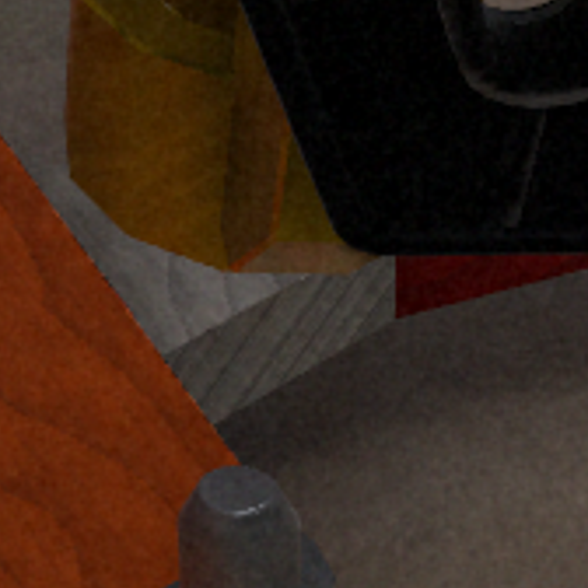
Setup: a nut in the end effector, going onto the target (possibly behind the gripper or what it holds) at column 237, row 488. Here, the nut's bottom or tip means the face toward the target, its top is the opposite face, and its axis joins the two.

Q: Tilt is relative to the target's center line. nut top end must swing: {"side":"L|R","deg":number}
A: {"side":"L","deg":6}
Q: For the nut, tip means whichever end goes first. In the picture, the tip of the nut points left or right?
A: left
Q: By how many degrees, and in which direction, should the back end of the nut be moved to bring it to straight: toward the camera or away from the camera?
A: 7°, away from the camera
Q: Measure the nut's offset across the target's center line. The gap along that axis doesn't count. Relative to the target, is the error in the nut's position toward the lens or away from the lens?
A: Toward the lens
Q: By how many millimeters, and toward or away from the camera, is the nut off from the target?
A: 0.9 mm toward the camera.
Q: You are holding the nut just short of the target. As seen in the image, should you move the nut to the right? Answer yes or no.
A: No
